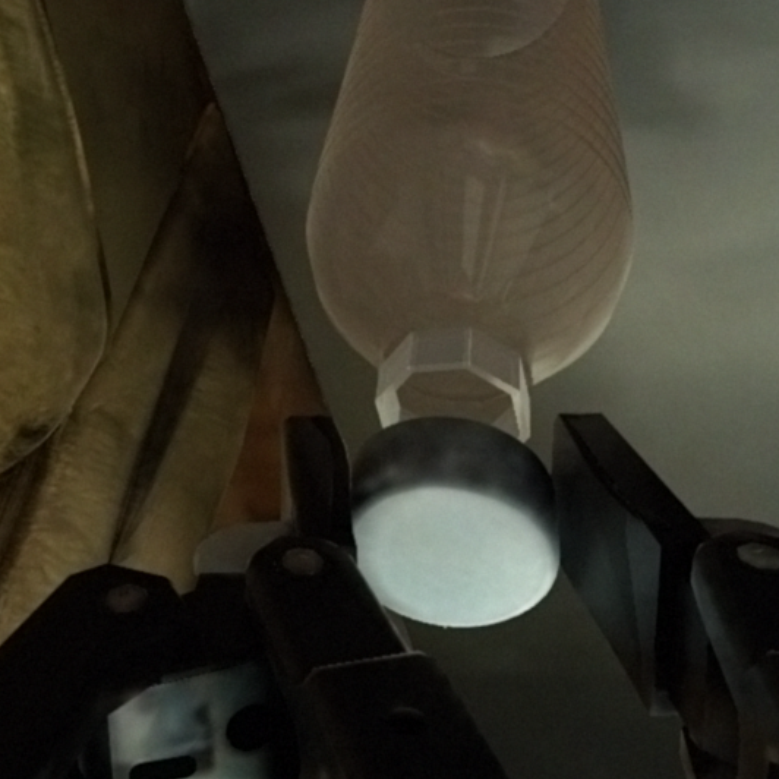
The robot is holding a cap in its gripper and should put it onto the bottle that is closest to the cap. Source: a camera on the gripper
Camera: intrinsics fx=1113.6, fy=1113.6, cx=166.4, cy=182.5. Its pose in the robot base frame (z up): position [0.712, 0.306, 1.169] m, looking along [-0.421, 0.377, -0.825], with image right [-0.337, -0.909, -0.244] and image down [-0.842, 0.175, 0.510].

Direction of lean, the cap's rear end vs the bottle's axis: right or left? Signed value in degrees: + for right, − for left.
+1
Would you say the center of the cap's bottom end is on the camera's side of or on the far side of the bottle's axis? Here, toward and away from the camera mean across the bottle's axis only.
Camera's side
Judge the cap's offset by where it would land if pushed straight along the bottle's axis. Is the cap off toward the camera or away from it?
toward
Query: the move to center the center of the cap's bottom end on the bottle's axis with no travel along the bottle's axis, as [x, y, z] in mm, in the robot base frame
[-1.9, 0.4, 0.0]
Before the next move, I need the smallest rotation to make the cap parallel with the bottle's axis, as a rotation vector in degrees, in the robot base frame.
[-1, 0, 0]
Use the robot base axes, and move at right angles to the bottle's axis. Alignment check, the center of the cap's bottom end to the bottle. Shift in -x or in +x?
-x
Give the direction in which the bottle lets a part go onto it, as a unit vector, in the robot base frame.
[0.00, 0.00, -1.00]
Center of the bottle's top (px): [451, 419]
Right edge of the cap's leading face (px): [554, 502]
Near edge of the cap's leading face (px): [451, 414]
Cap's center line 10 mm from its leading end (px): [445, 543]
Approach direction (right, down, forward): [0.24, -0.51, 0.82]
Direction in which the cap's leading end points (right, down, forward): [0.23, -0.51, 0.83]
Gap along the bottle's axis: 17.6 mm
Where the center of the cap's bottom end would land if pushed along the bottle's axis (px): [451, 410]
